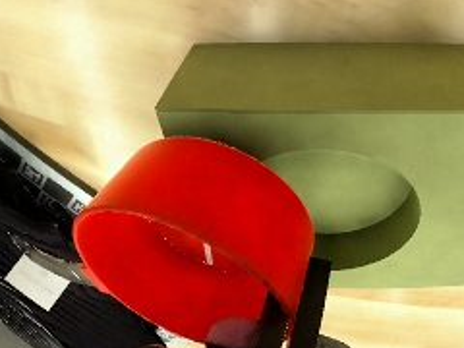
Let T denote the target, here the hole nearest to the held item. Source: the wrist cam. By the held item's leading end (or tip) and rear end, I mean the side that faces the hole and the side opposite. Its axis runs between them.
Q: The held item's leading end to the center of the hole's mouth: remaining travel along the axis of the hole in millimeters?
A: 9 mm

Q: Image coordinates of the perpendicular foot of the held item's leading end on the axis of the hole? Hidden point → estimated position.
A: (321, 240)

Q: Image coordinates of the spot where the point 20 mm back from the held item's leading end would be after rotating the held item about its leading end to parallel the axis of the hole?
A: (203, 260)

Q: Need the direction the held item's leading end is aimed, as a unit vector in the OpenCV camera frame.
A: [0.27, -0.49, 0.83]

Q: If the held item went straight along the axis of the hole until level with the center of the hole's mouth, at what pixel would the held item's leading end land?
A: (222, 195)

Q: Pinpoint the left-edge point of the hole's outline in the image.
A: (225, 204)

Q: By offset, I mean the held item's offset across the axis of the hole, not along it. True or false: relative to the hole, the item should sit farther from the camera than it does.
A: True

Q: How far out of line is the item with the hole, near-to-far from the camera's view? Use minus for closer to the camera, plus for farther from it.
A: -5 mm

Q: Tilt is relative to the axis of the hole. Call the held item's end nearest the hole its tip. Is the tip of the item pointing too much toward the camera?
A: No

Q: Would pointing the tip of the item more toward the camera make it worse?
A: No

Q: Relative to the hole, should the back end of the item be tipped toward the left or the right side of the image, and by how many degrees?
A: Toward the right side, 9 degrees

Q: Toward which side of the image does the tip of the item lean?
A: Right

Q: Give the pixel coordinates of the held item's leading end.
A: (217, 213)

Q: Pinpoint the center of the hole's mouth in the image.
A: (322, 221)

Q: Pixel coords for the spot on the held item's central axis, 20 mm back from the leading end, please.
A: (193, 256)
